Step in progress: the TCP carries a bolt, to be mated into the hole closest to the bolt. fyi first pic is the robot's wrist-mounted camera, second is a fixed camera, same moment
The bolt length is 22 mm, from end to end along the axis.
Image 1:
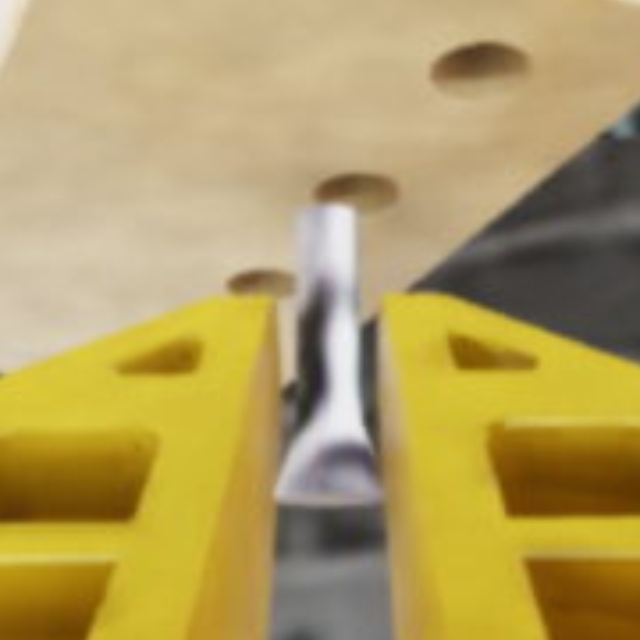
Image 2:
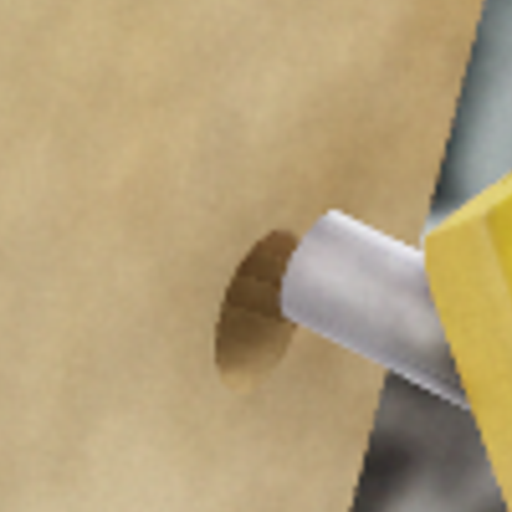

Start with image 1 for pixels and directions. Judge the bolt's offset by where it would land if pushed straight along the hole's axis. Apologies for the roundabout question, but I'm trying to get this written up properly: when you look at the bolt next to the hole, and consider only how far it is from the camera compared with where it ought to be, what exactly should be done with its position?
Move it farther from the camera
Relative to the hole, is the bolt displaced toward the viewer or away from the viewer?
Toward the viewer
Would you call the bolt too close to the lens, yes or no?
Yes
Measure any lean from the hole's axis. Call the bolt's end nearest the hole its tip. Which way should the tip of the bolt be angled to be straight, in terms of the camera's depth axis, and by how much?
Away from the camera, 7.9°
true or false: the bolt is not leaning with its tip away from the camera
true
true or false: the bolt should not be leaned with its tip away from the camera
false
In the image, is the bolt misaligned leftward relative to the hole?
Yes
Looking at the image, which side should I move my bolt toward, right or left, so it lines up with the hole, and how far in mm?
Right, 3 mm
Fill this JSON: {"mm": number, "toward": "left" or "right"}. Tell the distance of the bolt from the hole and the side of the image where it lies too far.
{"mm": 3, "toward": "left"}
